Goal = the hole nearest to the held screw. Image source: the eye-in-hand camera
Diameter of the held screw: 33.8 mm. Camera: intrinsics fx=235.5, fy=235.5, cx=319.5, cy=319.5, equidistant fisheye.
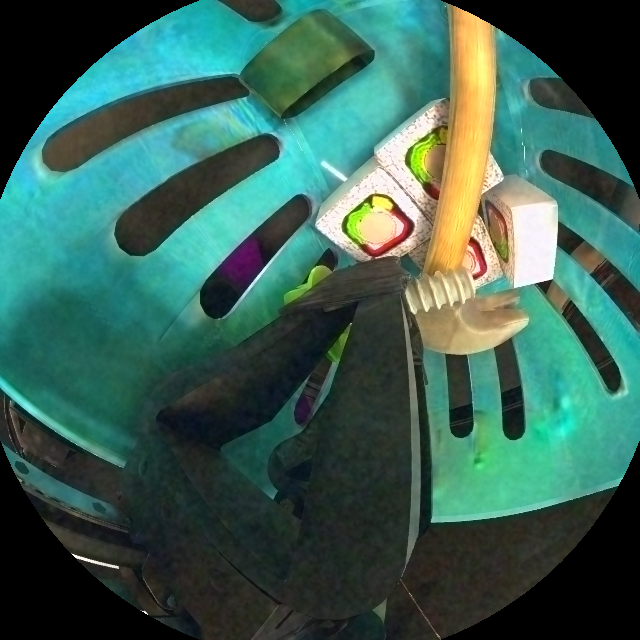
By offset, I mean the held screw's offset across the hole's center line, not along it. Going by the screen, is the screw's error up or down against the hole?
The error is down on the screen.
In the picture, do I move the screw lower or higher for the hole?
Move it higher in the picture.
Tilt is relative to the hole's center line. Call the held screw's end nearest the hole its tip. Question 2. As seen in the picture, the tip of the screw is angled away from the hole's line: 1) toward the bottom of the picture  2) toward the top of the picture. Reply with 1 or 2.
1
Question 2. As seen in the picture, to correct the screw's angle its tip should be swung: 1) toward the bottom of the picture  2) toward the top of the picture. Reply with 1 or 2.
2
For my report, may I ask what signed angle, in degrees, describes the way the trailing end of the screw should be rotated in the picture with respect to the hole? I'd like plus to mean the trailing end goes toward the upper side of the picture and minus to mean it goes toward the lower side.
-4.6°
